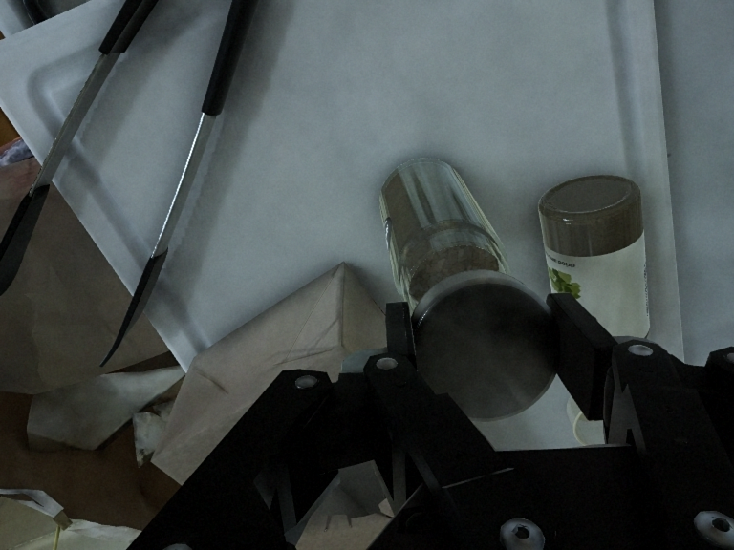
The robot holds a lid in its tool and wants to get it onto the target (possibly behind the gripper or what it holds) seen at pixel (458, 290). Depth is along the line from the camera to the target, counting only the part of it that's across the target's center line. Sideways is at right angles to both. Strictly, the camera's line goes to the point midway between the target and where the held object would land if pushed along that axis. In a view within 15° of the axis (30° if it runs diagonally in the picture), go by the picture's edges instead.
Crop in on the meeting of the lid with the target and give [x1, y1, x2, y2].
[330, 190, 610, 470]
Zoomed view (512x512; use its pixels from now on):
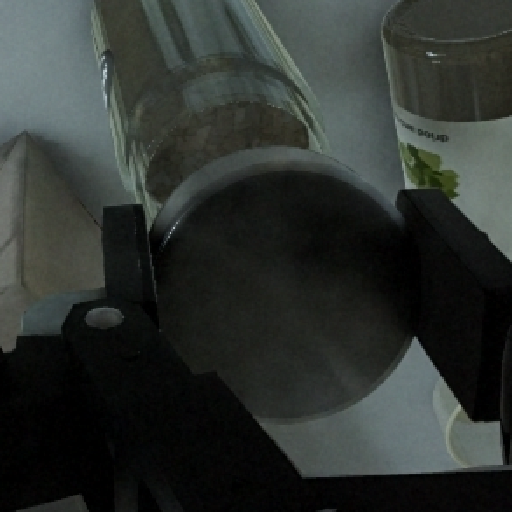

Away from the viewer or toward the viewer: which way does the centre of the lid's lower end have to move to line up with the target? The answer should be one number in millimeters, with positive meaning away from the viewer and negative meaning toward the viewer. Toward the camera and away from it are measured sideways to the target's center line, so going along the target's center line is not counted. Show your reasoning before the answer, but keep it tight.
Leading end at [270, 273], target at [234, 183]
Gap along the axis ≈ 26.4 mm
Pushed straight on, it lands at [239, 193]
Its miss has a component of 10.5 px away from the viewer
Scale that way ≈ 4.3 px/mm
Offset = 10.5 / 4.3 = 2.4 mm
So: -2.4

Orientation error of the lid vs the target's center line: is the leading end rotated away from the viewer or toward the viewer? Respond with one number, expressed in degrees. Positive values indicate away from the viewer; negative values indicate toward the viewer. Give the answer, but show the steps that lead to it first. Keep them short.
If it were straight, the lid would be seen about 39° from end-on
It's seen about 20° from end-on
Its back end leans 39 - 20 = 19° toward the viewer, so its leading end points away from the viewer
So: 19

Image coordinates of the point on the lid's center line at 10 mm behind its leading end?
[282, 291]

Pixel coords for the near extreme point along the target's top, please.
[202, 101]

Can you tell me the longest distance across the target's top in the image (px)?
201

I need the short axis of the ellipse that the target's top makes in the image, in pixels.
166

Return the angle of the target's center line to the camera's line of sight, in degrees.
33

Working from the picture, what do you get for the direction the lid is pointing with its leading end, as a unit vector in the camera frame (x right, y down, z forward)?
[0.01, -0.18, 0.98]

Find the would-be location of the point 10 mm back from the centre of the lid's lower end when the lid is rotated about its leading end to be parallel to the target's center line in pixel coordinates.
[285, 309]
